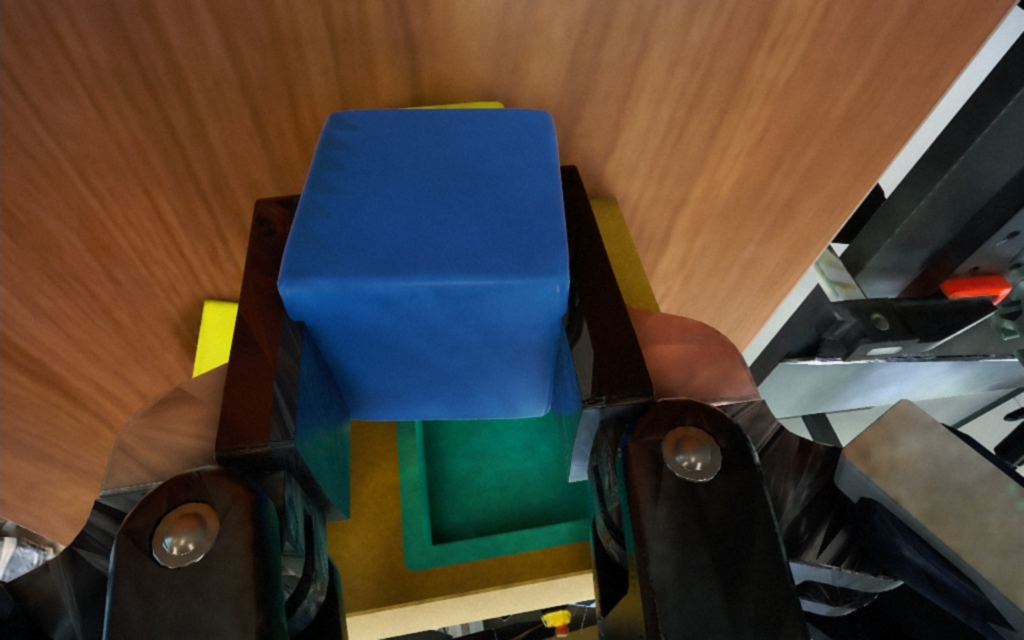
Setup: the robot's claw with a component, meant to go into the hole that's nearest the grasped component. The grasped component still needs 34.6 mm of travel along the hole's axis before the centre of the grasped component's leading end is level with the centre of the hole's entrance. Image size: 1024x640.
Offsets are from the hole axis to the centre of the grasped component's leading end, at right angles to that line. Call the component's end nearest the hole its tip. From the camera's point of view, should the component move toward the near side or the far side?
Toward the near side.
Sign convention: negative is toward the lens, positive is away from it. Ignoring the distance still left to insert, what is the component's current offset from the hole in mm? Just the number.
4.3
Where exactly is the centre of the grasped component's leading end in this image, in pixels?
(451, 334)
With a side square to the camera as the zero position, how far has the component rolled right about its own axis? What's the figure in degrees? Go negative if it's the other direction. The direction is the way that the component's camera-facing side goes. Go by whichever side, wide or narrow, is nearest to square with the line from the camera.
-9
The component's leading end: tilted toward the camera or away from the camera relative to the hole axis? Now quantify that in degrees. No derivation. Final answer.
2° toward
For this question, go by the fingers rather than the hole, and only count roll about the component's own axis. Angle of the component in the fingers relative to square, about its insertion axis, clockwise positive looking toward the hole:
+8°
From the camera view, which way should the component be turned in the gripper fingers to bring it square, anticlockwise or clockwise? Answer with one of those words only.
anticlockwise
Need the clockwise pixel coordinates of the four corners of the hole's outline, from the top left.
(411, 378), (566, 356), (607, 515), (424, 546)
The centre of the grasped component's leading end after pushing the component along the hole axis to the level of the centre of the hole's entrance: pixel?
(465, 425)
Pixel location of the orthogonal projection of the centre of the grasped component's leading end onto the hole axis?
(500, 353)
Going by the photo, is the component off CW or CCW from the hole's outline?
It's off 9° CW.
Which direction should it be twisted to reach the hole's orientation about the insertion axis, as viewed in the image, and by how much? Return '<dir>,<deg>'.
counterclockwise,9
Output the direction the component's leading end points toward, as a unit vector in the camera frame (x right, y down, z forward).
[0.00, 0.59, 0.81]
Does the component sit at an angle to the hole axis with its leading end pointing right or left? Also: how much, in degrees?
0°
